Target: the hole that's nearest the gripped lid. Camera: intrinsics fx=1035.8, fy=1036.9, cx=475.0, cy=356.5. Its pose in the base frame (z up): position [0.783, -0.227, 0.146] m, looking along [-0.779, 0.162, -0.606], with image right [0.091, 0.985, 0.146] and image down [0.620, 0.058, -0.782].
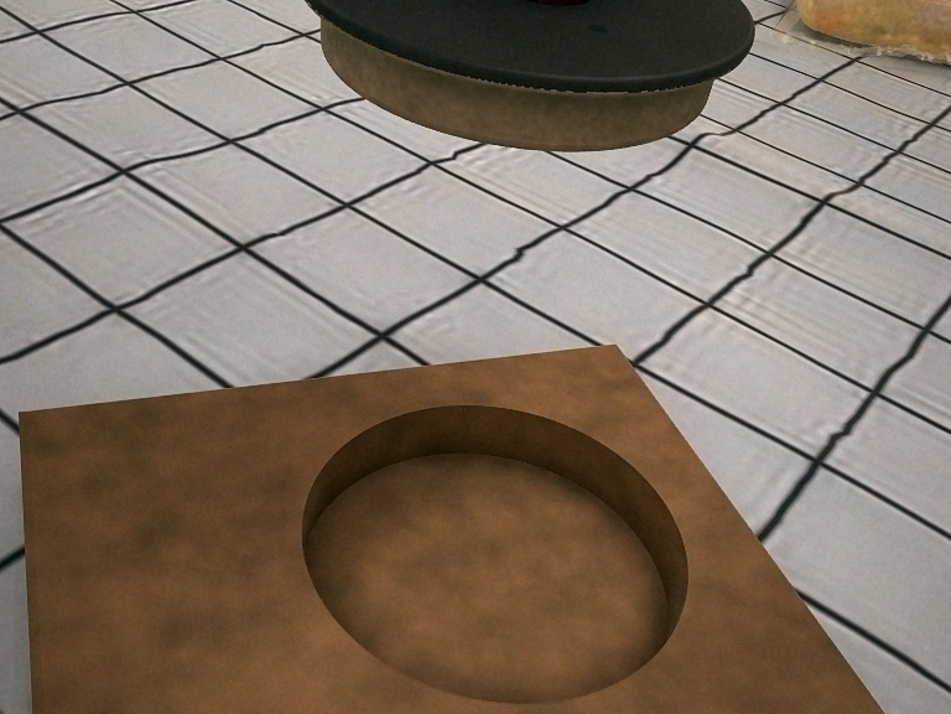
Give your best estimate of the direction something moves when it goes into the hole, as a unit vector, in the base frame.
[0.00, 0.00, -1.00]
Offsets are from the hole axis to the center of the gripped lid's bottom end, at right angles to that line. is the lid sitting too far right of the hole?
no
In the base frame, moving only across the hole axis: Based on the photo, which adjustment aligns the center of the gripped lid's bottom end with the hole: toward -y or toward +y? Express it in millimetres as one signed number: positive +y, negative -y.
6
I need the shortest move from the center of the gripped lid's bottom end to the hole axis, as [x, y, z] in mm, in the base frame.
[24.7, 5.7, 0.0]
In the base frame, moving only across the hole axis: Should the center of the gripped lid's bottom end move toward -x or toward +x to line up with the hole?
+x
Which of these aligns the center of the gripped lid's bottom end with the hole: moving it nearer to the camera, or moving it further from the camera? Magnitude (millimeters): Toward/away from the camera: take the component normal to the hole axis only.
nearer, 23 mm
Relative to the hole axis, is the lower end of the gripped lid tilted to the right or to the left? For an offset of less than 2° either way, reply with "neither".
neither
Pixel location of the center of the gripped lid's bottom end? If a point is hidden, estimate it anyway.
[515, 63]
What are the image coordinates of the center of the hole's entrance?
[497, 533]
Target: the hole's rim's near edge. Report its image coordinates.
[470, 698]
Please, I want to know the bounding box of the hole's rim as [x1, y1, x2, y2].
[302, 405, 688, 703]
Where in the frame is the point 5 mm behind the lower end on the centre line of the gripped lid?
[520, 27]
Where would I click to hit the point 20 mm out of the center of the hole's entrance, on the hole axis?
[519, 440]
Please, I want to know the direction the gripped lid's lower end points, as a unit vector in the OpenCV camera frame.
[-0.13, 0.78, 0.62]
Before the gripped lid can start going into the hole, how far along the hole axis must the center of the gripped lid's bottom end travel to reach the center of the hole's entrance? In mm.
67 mm
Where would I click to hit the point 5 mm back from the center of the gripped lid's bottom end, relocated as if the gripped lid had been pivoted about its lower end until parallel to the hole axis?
[521, 27]
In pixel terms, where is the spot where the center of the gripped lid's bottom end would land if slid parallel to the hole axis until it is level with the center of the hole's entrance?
[450, 426]
